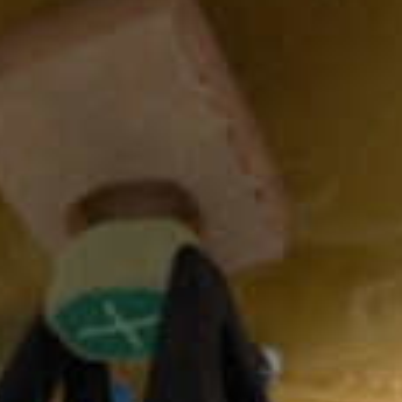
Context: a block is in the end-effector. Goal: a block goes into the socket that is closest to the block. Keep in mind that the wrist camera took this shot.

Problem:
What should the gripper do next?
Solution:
Tilt the block's back end 2° to the right, pivoting on its leading end. Move the block 1.7 mm to the left and 3.4 mm further from the camera. Then slide it straight in.
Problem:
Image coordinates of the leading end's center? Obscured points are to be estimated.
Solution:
[134, 264]
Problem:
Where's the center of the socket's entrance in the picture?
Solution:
[133, 224]
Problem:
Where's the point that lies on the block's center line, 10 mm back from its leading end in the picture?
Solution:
[126, 301]
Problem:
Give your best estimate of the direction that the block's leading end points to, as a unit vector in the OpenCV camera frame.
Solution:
[0.14, -0.69, 0.71]
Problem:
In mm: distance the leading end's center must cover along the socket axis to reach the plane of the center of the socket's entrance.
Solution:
15.1 mm
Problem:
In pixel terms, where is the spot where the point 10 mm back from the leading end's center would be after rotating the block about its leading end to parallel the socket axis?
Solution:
[128, 301]
